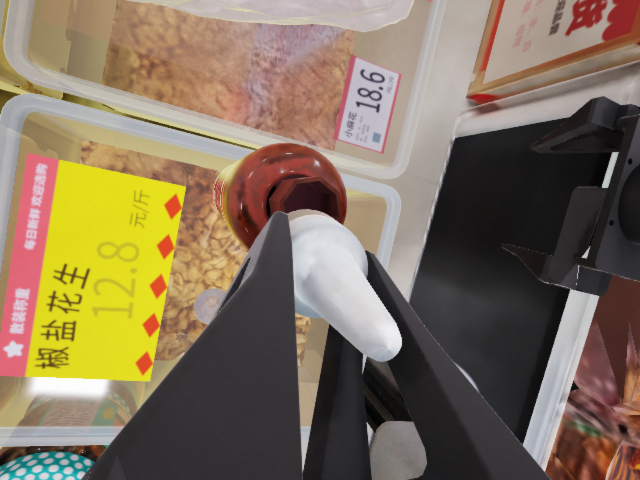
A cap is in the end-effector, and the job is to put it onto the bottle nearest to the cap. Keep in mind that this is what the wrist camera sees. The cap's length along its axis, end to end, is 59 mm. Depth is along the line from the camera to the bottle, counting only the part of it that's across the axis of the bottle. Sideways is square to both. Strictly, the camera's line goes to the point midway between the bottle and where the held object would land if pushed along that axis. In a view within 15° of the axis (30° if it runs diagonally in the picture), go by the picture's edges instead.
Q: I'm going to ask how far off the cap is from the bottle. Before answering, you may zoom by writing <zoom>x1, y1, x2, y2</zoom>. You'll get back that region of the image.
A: <zoom>180, 120, 480, 420</zoom>
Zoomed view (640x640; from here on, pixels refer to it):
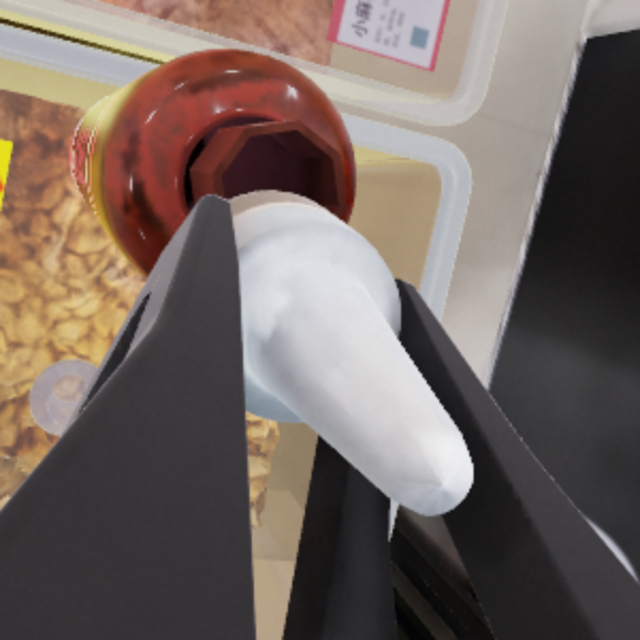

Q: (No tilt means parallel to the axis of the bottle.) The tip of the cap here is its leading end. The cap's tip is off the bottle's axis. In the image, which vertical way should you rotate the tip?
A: Down

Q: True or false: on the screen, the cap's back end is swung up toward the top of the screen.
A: False

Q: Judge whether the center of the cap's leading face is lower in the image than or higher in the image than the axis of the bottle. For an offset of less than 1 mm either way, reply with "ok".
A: lower
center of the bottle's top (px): (281, 191)
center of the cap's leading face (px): (265, 281)
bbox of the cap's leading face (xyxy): [172, 189, 352, 367]
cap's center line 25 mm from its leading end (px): (315, 339)
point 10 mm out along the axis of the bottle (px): (302, 196)
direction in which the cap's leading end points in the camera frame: [-0.28, -0.25, 0.93]
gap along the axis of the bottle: 4.9 mm
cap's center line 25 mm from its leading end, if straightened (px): (323, 317)
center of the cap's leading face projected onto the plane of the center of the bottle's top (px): (256, 275)
